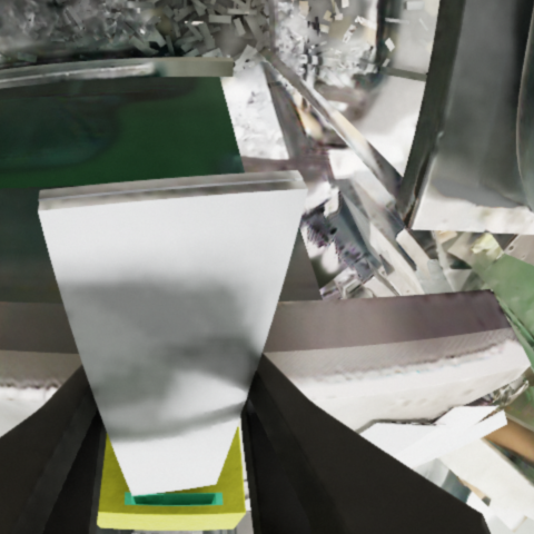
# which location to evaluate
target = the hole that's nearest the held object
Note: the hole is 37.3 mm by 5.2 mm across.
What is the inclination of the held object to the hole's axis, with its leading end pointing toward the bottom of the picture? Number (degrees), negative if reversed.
-1
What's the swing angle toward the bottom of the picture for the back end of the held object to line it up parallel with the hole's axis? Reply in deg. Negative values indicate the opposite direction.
-1
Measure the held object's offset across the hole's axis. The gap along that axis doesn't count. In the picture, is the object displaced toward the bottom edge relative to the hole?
No
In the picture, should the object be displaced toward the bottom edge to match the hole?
Yes
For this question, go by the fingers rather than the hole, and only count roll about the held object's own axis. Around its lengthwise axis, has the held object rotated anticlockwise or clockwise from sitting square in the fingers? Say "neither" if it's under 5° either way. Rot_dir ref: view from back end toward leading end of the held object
Anticlockwise
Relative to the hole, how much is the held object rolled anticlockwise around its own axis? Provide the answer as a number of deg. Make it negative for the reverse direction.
9
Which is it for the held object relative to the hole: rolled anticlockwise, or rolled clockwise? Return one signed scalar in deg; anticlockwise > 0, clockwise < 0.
9
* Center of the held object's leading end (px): [173, 486]
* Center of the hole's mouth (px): [173, 499]
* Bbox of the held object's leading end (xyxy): [130, 475, 216, 495]
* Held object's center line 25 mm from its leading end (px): [173, 471]
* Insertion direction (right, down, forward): [-0.02, 0.75, 0.66]
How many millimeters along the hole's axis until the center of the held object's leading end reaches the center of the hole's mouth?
Hard to tell when looking along the axis: about 4 to 25 mm. A side view would settle it.
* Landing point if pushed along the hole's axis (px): [173, 491]
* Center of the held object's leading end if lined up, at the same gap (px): [173, 494]
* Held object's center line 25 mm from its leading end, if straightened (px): [173, 469]
